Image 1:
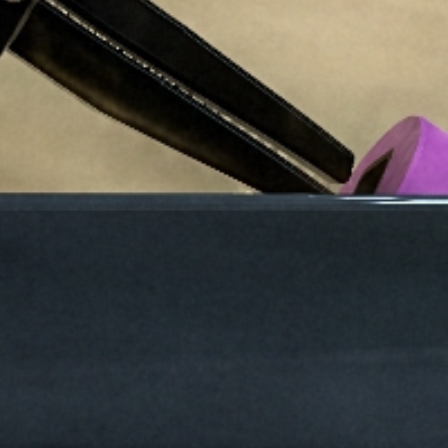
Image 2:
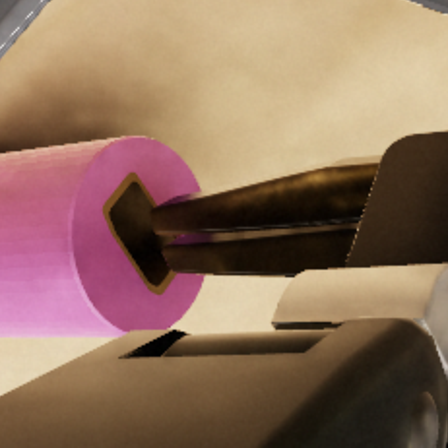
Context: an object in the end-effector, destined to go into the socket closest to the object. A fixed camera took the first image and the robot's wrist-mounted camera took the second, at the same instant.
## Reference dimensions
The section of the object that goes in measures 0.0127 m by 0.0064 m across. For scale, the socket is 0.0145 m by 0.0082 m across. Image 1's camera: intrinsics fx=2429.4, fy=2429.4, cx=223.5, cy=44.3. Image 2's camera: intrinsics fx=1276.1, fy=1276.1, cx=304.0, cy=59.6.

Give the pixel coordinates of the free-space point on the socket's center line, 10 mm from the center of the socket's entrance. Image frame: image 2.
[197, 231]

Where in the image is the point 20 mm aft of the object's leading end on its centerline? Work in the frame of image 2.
[276, 227]

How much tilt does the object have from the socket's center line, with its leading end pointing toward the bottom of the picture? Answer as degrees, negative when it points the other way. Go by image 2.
-1

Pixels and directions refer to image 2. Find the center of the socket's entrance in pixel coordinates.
[145, 235]

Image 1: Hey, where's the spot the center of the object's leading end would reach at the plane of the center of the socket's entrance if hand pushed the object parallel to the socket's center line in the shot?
[353, 205]

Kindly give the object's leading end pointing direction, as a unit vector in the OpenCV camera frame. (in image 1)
[0.82, 0.55, 0.16]

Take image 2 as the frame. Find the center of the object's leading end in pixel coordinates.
[167, 232]

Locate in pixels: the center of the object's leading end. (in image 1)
[340, 196]

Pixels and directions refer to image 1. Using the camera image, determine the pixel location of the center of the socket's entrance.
[356, 209]

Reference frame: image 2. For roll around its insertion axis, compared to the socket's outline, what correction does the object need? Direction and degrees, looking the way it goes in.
Counterclockwise 22°

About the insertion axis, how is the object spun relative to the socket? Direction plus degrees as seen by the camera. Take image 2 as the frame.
CW 22°

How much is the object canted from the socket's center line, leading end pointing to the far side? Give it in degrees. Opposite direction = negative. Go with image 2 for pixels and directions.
0

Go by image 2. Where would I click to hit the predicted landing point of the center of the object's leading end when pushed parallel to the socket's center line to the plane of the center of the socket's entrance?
[156, 233]

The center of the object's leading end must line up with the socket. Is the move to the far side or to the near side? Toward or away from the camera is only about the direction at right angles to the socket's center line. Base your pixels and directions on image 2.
Near side

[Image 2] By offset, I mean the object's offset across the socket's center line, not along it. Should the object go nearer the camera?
Yes

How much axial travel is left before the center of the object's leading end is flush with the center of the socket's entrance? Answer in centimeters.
0.2 cm

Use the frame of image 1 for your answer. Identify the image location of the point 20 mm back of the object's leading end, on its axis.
[210, 109]
